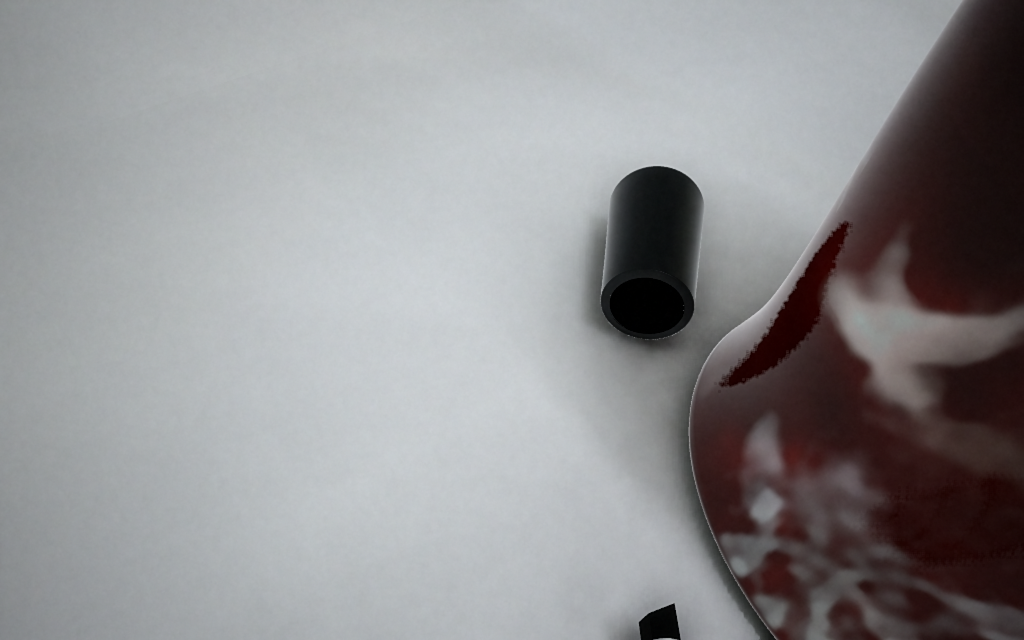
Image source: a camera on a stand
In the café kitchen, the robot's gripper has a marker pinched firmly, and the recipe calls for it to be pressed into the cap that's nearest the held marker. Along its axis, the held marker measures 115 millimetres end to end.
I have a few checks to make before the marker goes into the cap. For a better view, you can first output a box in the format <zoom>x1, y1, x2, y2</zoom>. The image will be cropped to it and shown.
<zoom>450, 170, 920, 640</zoom>
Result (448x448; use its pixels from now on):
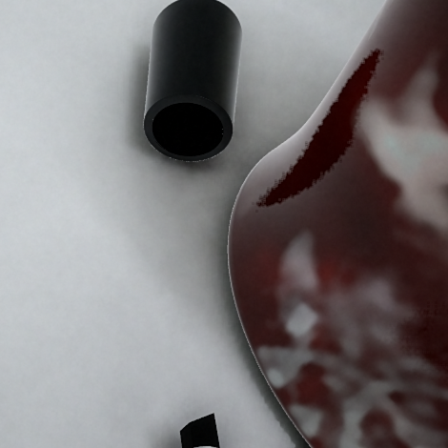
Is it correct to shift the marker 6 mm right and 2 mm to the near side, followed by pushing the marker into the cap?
No. That move goes the wrong way. Swing the marker's rear end 12° left, pivoting on its leading end. Move the marker 6 mm left and 2 mm to the near side. Then guide it straight in.
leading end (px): (199, 415)
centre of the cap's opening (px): (187, 129)
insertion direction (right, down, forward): [0.20, -0.67, 0.72]
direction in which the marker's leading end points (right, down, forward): [-0.01, -0.69, 0.73]
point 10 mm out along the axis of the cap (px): (183, 166)
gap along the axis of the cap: 55 mm
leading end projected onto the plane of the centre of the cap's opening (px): (217, 141)
